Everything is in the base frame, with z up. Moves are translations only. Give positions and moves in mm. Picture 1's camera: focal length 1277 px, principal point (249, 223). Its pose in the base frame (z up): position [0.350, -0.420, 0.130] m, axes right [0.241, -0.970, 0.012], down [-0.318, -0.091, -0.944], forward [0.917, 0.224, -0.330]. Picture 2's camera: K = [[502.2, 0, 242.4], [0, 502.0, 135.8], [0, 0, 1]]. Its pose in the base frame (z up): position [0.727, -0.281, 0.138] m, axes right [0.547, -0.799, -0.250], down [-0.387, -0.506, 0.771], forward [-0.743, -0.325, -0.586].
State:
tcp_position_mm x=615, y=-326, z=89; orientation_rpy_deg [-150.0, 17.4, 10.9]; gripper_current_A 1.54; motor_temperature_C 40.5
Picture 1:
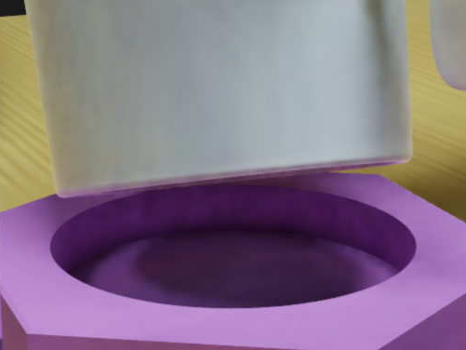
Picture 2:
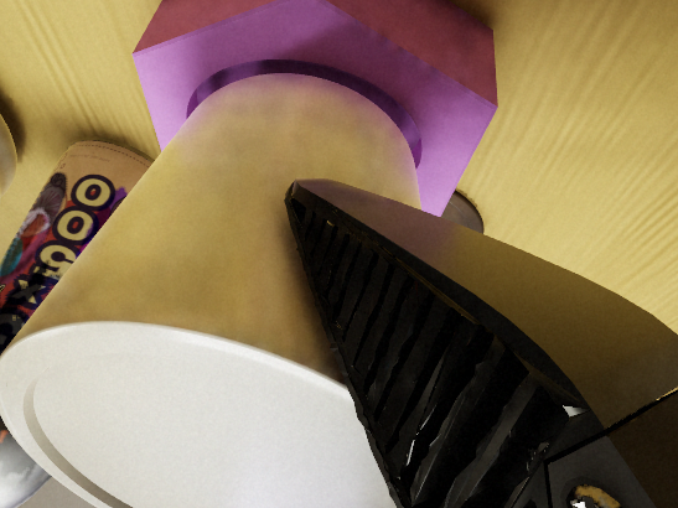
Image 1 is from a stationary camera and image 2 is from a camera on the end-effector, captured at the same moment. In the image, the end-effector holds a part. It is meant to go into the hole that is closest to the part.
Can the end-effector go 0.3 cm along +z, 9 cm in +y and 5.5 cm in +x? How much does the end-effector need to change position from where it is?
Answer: x=55, y=90, z=3

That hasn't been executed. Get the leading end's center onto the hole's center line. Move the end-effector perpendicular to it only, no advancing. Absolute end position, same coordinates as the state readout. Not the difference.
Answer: x=615, y=-326, z=89

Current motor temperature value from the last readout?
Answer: 40.5 C
